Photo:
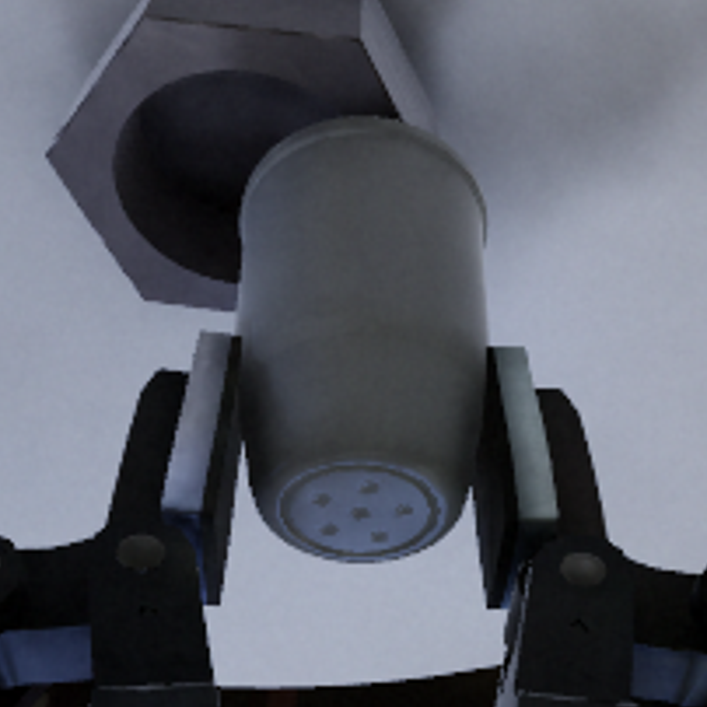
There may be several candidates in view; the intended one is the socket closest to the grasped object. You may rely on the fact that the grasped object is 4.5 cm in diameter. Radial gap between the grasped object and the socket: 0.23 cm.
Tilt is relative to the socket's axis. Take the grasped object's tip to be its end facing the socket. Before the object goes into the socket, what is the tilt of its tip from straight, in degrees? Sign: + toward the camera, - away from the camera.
-2°
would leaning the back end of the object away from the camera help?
yes
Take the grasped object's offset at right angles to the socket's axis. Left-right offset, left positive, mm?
-23.3 mm
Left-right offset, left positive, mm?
-23.3 mm
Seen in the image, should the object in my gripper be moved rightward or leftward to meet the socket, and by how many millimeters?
Leftward, 23.3 mm
